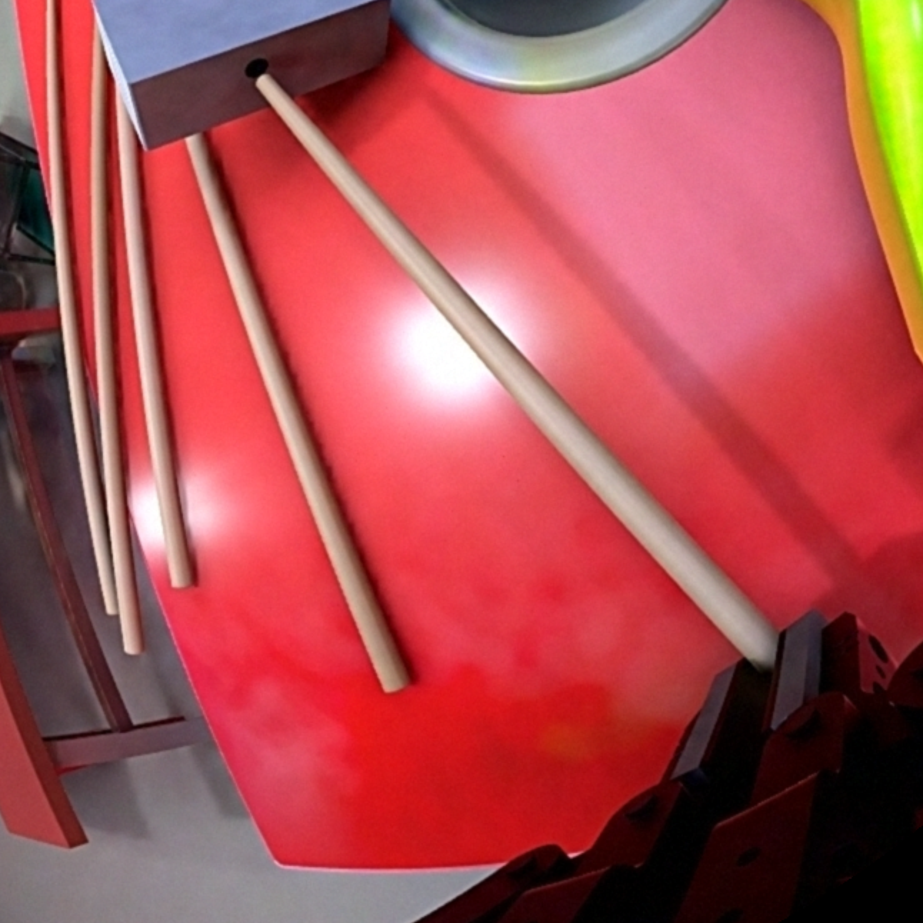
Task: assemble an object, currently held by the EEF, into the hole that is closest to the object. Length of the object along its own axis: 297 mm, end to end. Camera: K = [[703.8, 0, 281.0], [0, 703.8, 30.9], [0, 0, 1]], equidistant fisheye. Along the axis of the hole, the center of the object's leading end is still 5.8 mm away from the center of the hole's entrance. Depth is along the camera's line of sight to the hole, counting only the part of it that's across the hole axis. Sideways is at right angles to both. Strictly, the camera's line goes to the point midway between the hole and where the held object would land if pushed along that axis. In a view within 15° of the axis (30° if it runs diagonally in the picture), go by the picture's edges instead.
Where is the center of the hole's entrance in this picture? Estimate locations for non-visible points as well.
[256, 68]
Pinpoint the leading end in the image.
[262, 79]
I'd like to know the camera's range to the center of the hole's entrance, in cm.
17.7 cm
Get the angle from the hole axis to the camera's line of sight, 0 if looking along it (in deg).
49 deg
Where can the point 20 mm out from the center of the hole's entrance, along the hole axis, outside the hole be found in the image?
[291, 122]
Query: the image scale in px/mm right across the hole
4.0
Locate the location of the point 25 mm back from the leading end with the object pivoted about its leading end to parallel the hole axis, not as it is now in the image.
[309, 152]
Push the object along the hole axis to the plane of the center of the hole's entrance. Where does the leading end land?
[252, 64]
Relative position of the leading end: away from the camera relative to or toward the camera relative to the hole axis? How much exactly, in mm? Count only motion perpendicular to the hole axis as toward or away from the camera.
Toward, 2.0 mm
